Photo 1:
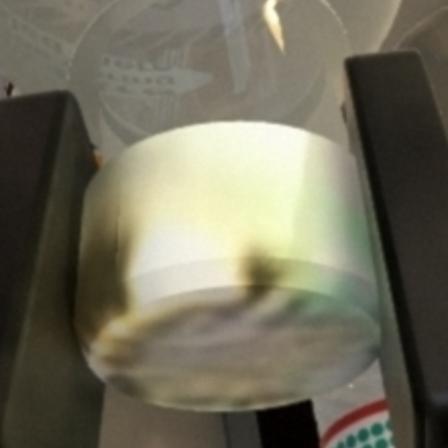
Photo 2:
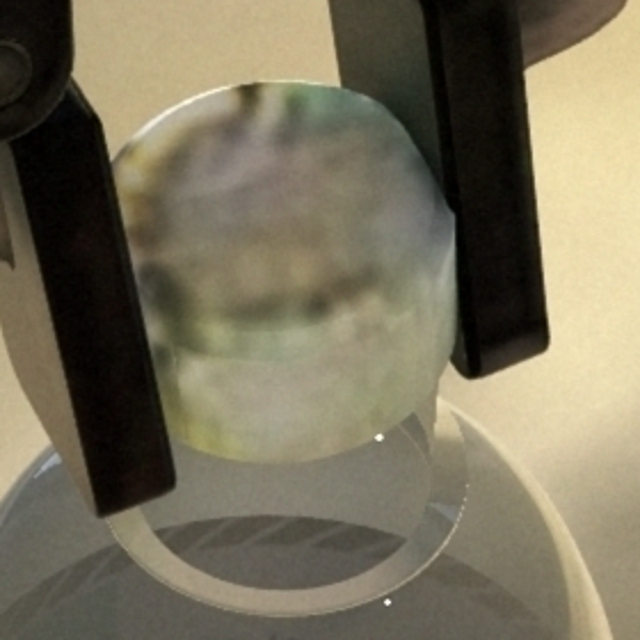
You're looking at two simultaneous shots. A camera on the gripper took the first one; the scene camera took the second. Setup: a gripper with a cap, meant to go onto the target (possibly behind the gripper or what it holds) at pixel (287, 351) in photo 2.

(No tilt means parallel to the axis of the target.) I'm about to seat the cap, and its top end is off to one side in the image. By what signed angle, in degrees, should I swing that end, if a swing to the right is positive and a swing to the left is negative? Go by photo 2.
4°

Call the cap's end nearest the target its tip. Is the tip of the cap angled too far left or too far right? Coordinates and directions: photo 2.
Too far right

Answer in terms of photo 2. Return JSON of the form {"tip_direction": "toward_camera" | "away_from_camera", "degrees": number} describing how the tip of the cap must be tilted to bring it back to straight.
{"tip_direction": "toward_camera", "degrees": 6}

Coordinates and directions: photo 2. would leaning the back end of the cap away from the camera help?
yes
